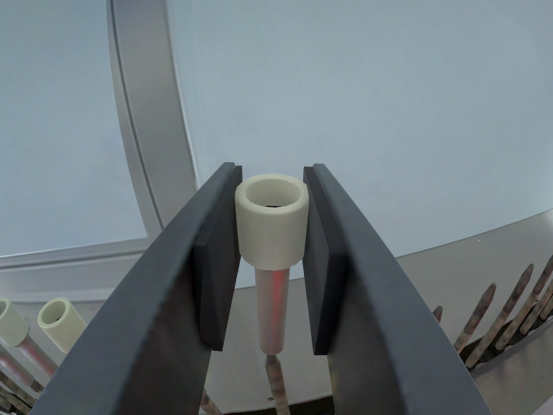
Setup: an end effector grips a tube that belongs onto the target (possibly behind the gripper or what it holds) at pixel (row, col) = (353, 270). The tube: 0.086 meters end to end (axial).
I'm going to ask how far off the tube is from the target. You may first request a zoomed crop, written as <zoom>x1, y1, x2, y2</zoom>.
<zoom>220, 290, 320, 390</zoom>
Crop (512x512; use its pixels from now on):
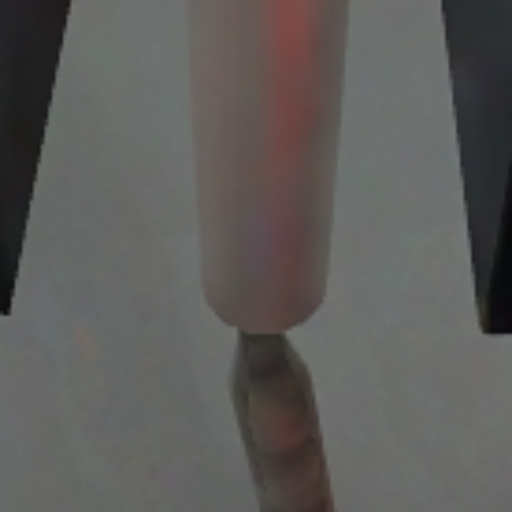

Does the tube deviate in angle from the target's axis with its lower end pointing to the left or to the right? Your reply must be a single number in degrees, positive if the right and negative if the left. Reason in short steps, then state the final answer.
Lower end at (264, 279)
30 mm back along its center line: (265, 105)
If it were straight, that would be at (227, 83)
The difference has a component of 32.8 px to the right
At about 12.53 px/mm, that's 32.8 / 12.53 = 2.6 mm
Its back end leans asin(2.6 / 30) = 5° that way, so its lower end points to the left
Final answer: -5

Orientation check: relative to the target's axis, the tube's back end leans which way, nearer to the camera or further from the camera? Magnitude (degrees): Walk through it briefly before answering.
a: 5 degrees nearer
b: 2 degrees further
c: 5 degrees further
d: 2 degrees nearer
Lower end at (264, 279)
30 mm back along its center line: (265, 105)
If it were straight, that would be at (227, 83)
The difference has a component of 26.6 px nearer to the camera
At about 9.4 px/mm, that's 26.6 / 9.4 = 2.8 mm
Its back end leans asin(2.8 / 30) = 5° that way, so its lower end points further from the camera
Final answer: a

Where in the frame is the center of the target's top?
(257, 327)

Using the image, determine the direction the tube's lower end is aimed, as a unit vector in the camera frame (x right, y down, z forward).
[-0.02, 0.83, 0.56]

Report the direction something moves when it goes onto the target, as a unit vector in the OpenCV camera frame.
[0.09, 0.87, 0.49]

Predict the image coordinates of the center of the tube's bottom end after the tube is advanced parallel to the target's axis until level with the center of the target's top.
(273, 326)
